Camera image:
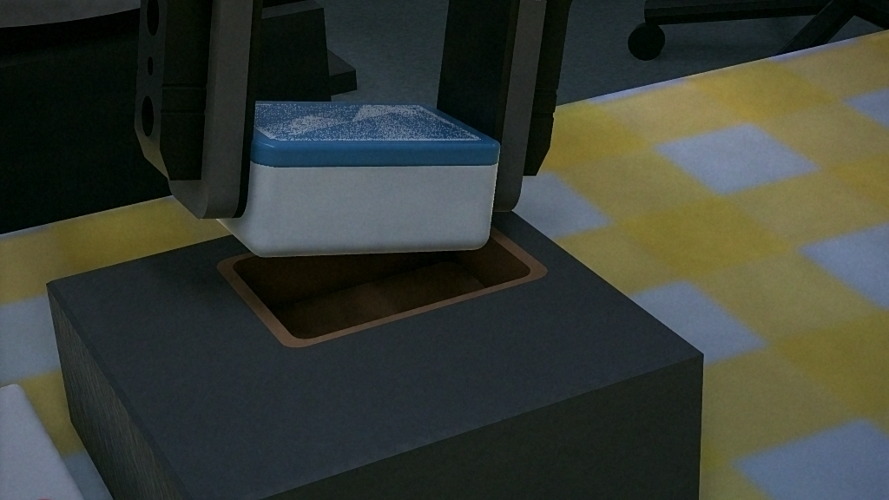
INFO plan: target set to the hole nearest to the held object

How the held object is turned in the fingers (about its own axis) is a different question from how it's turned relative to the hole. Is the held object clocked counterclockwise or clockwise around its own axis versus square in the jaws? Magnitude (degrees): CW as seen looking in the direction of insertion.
0°
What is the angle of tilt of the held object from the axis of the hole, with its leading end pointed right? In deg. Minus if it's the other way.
-10
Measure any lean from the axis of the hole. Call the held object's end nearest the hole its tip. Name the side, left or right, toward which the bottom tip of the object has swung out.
left
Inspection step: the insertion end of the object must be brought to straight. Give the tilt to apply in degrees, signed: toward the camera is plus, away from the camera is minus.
-10°
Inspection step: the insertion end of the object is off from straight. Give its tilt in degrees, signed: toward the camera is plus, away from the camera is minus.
10°
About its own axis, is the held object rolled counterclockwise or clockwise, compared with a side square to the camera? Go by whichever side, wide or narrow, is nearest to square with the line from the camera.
Counterclockwise
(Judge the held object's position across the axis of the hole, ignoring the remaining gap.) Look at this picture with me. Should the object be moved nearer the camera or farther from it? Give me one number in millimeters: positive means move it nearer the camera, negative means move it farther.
+3.5 mm
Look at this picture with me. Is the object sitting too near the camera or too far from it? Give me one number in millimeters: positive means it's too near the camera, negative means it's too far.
-3.5 mm
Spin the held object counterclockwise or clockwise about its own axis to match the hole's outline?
Counterclockwise
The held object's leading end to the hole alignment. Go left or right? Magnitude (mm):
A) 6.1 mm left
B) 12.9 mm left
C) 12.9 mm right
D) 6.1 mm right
D
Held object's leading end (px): (340, 229)
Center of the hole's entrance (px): (379, 268)
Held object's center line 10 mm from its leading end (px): (346, 173)
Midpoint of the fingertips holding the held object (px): (346, 171)
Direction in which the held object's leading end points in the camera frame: [-0.11, 0.95, 0.29]
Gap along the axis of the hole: 6.1 mm
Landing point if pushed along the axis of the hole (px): (343, 261)
